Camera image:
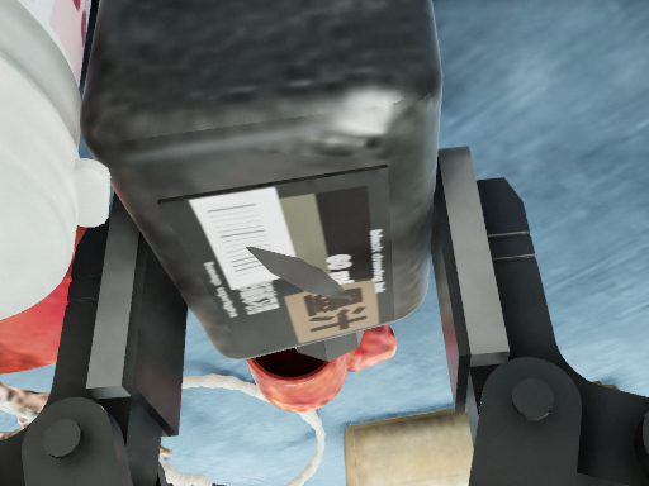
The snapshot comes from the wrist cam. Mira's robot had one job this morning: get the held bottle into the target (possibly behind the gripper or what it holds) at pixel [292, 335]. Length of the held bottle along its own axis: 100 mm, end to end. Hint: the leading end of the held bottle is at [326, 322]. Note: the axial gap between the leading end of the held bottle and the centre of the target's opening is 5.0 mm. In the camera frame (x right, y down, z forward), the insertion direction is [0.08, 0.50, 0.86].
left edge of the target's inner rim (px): [249, 346]
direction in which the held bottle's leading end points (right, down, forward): [0.10, 0.46, 0.88]
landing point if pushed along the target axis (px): [328, 330]
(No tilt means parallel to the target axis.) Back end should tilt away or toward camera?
away
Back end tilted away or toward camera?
toward
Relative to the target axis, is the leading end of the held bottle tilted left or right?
right
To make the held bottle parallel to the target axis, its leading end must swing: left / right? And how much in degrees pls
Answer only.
left, 2°
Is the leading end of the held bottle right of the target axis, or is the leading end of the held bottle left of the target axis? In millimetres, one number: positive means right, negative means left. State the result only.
9
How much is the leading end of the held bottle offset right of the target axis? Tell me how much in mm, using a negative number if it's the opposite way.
9
